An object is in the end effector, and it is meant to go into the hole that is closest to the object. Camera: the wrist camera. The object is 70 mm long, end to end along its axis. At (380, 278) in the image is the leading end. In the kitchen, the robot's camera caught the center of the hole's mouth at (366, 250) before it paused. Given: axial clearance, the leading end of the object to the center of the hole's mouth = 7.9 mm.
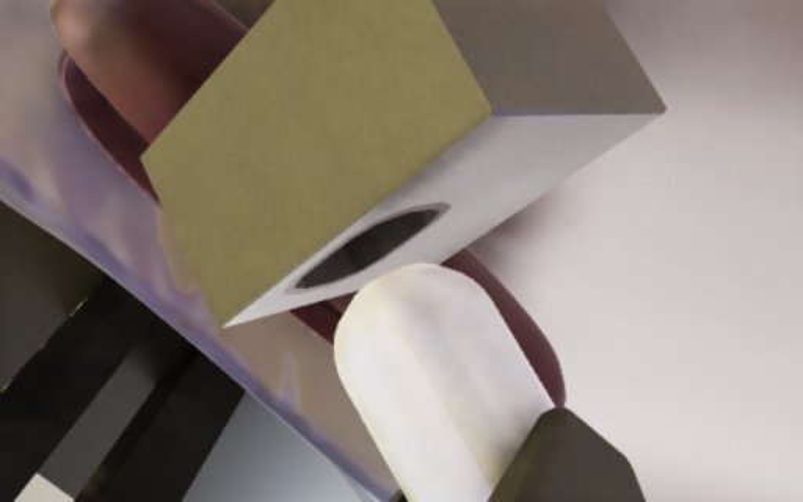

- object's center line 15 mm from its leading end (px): (434, 372)
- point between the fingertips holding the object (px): (515, 464)
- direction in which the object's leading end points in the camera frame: [-0.50, -0.86, 0.13]
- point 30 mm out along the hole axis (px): (452, 419)
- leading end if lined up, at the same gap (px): (388, 293)
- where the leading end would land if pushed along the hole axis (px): (355, 229)
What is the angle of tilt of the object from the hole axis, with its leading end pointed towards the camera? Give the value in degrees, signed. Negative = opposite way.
3.3
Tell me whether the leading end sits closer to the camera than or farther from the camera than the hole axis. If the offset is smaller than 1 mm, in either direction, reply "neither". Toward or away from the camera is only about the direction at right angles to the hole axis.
closer
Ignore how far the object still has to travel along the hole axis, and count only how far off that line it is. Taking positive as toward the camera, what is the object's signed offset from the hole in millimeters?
+15.7 mm
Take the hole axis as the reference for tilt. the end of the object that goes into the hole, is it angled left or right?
left
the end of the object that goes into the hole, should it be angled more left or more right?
right
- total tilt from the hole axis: 4.5 degrees
